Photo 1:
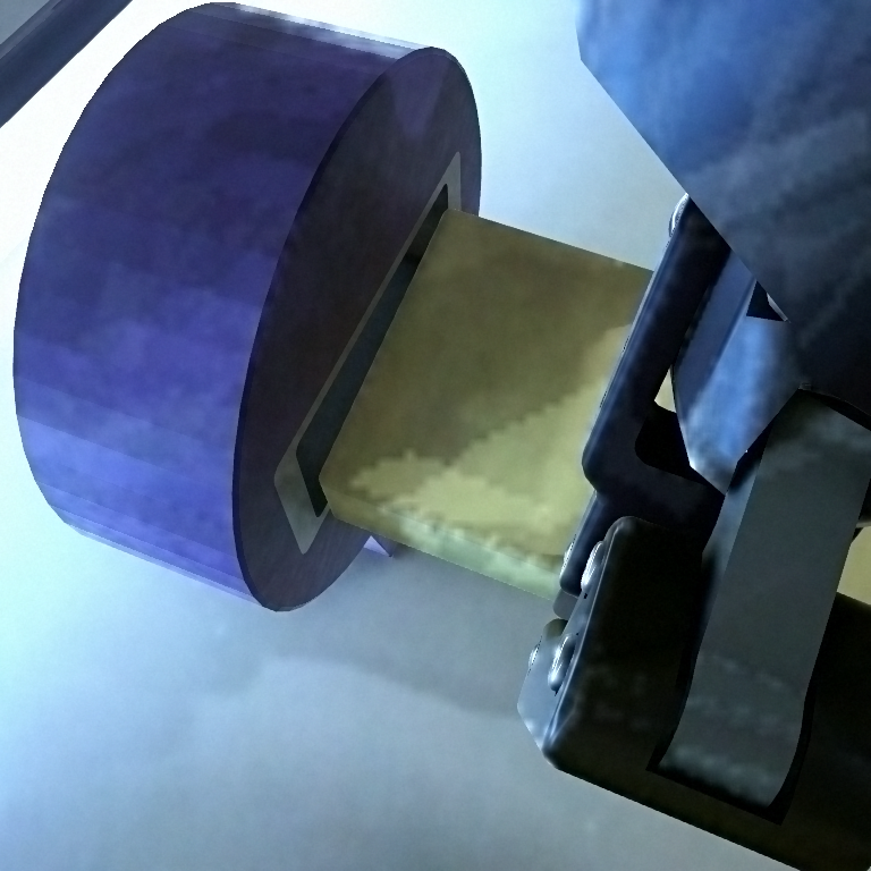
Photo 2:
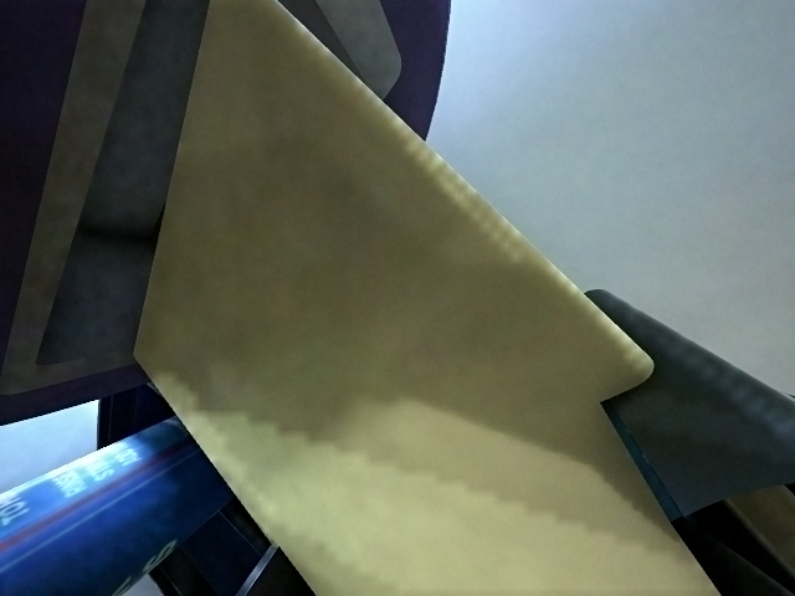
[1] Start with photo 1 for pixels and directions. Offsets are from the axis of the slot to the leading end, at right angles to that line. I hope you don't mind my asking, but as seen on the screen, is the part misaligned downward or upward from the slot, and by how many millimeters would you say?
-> Downward, 2 mm
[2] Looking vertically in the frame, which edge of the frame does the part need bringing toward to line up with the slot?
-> The top edge
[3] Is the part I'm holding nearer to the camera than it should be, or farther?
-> It's farther than it should be.
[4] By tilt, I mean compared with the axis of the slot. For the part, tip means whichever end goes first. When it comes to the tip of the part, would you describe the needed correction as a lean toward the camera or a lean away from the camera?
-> Away
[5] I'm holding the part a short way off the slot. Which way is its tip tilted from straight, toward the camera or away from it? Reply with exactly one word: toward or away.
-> toward
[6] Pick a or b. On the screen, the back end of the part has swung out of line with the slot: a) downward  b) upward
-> a
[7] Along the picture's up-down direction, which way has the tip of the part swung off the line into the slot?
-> Upward
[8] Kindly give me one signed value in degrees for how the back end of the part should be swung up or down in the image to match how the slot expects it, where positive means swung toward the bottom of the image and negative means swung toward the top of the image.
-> -2°
